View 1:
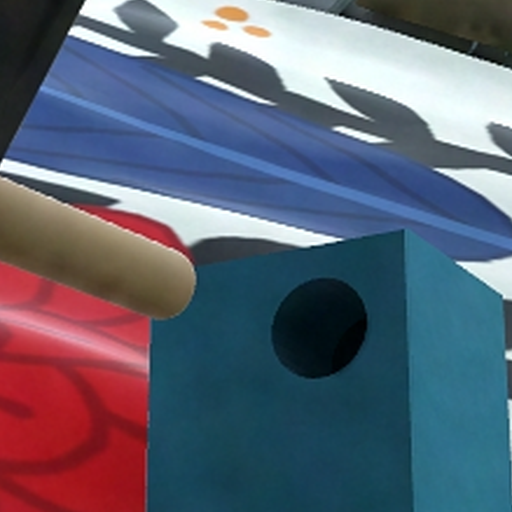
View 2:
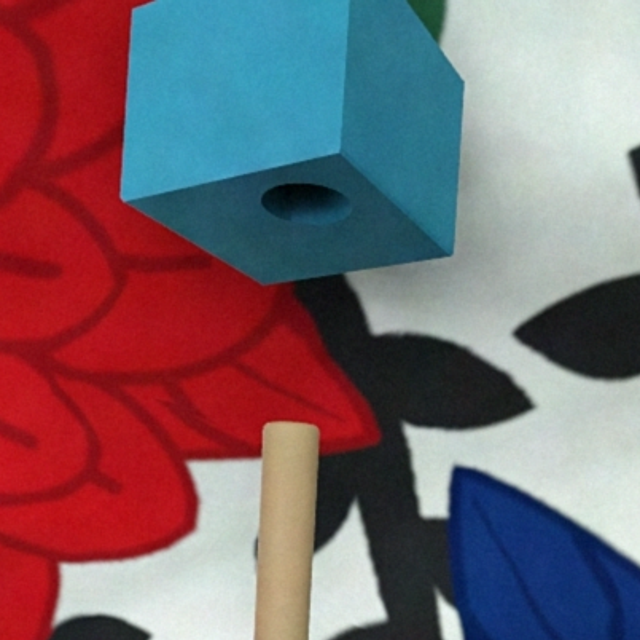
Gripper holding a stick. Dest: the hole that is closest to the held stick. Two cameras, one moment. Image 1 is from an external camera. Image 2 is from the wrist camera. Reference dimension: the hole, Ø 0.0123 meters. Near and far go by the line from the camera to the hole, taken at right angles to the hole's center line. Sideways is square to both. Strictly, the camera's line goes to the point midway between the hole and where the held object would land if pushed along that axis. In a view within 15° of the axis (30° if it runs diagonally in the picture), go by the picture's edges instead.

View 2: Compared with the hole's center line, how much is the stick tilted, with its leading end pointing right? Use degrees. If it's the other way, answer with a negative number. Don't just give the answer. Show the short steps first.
Leading end at x=291, y=424
20 mm back along its center line: x=284, y=569
If it were straight, that would be at x=282, y=568
The difference has a component of 2.1 px right
At about 7.16 px/mm, that's 2.1 / 7.16 = 0.3 mm
Its rear end leans asin(0.3 / 20) = 1° that way, so its leading end points left
Final answer: -1
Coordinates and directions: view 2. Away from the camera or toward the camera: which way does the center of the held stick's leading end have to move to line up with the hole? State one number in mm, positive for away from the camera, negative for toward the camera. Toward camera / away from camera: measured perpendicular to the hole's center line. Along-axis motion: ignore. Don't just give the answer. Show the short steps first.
View 2: leading end at x=291, y=424, hole at x=306, y=204
View 1: leading end at x=167, y=285, hole at x=318, y=327
Let g be the gap along the axis, d the offset away from view 2's camera, and s the offset to the right in view 2
s ≈ -0.1 mm
In view 2 it looks 28.1 mm out along the axis: 0.92 g + 0.4 d = 28.1
In view 1 it looks 4.4 mm across the axis (down is positive): 1.0 d - 0.03 s = 4.4
Solving: g = 28.6 mm, d = 4.4 mm
Final answer: -4.4
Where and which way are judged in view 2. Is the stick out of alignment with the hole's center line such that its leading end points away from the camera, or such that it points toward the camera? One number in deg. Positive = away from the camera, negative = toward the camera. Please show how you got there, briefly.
If it were straight, the stick would be seen about 79° from end-on
It's seen about 83° from end-on
Its rear end leans 83 - 79 = 4° away from the camera, so its leading end points toward the camera
Final answer: -4
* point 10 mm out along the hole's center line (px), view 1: x=275, y=302
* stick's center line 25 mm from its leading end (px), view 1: x=25, y=229
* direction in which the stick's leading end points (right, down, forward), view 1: [0.69, 0.28, 0.66]
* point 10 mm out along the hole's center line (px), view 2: x=302, y=279
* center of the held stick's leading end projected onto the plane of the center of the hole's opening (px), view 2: x=304, y=218
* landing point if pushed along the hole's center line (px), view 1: x=299, y=359
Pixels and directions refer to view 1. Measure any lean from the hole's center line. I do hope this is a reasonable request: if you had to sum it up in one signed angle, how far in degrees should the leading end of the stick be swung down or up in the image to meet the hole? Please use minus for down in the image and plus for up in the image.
-5°
